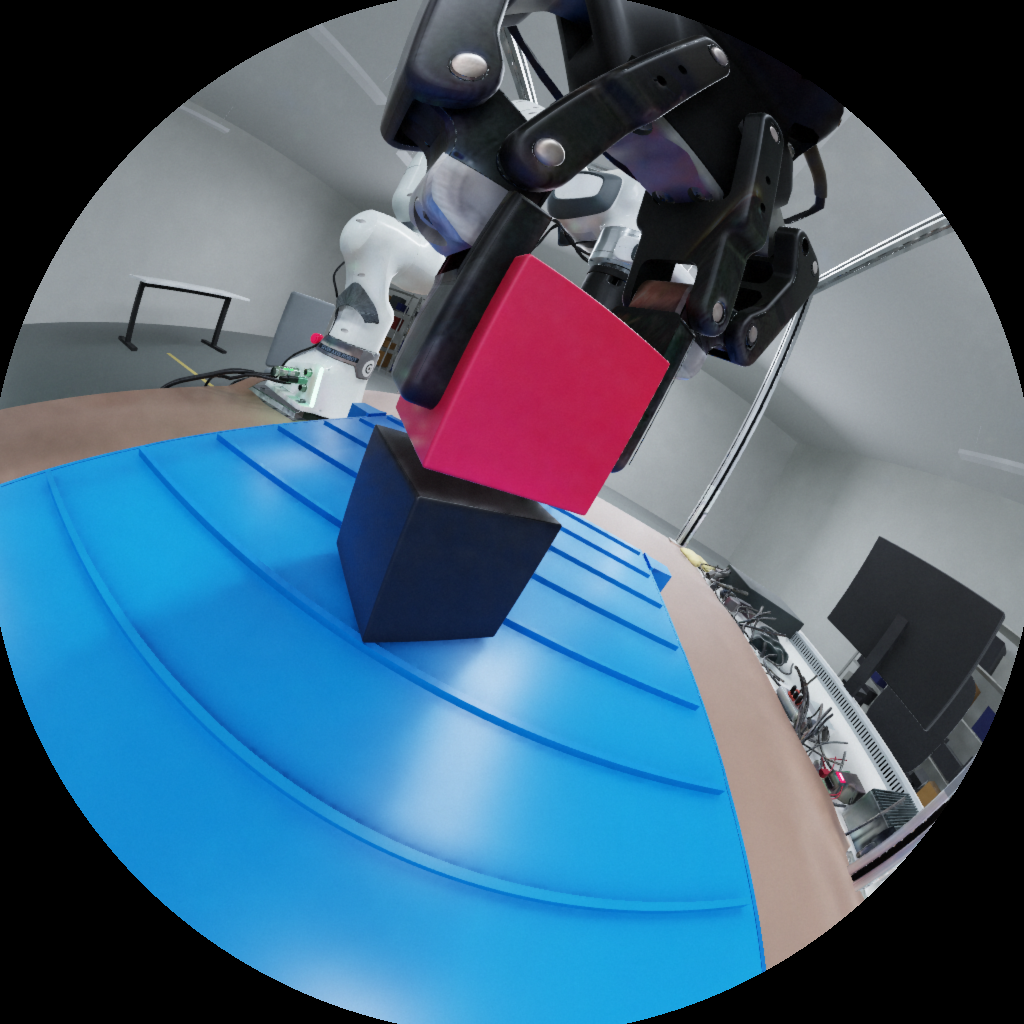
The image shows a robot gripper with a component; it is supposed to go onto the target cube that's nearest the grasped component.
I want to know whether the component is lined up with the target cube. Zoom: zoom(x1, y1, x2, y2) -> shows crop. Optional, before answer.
zoom(290, 200, 700, 610)
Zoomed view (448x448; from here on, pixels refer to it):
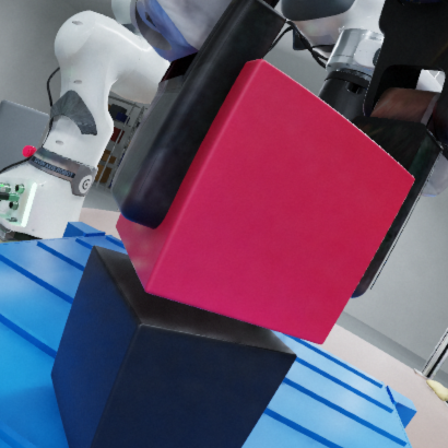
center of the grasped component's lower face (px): (210, 280)
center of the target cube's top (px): (190, 296)
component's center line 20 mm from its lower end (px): (257, 187)
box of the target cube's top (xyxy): [92, 243, 300, 356]
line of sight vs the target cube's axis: 74°
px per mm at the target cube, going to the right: 4.9
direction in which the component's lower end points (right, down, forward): [-0.45, 0.83, 0.32]
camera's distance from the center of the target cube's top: 8.0 cm
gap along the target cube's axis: 5.1 mm
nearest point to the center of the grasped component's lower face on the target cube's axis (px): (201, 273)
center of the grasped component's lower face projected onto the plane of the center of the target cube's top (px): (198, 303)

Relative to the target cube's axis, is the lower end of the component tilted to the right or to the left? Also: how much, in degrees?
0°

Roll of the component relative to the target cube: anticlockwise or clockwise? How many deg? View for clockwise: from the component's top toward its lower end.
7° clockwise

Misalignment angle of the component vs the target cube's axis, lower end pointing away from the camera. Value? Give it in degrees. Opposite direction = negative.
0

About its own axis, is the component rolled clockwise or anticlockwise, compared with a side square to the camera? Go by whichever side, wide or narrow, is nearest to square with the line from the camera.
anticlockwise

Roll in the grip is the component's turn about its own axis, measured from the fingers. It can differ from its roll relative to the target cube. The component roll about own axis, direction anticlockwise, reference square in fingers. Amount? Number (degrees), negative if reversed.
-2

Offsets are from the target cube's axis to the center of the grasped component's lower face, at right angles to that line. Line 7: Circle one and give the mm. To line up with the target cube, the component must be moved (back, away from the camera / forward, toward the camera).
Back, away from the camera, 2.2 mm

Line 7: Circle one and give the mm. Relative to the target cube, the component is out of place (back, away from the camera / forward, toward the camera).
Forward, toward the camera, 2.2 mm
